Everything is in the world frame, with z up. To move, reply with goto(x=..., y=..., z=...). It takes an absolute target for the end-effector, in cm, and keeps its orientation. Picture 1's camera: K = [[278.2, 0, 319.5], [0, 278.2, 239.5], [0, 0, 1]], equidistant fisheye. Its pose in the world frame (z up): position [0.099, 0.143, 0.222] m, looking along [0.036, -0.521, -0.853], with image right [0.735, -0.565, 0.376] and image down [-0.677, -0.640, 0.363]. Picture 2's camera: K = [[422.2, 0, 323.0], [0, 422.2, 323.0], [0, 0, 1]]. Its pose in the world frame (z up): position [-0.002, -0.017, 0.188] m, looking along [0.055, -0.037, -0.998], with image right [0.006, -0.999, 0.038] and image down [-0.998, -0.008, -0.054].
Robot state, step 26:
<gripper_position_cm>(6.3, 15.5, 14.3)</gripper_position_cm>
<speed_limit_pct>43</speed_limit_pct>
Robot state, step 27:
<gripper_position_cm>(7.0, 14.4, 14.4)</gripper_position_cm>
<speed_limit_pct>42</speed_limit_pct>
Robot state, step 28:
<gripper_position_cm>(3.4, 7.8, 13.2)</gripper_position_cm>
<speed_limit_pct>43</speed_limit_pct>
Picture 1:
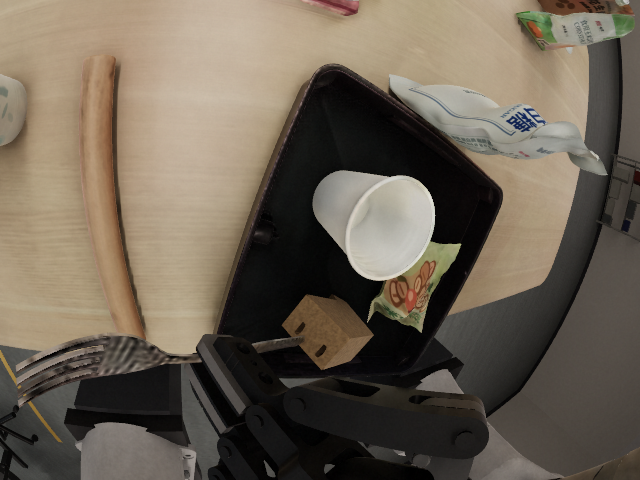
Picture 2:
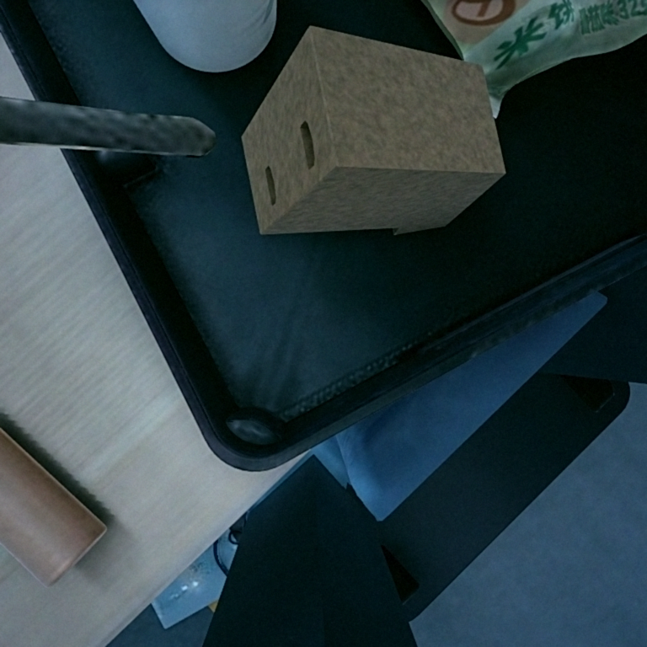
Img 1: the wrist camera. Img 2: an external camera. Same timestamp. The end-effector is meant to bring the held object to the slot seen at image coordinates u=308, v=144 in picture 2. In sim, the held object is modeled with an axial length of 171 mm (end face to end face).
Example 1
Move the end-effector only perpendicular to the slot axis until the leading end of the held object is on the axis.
goto(x=3.0, y=7.3, z=14.0)
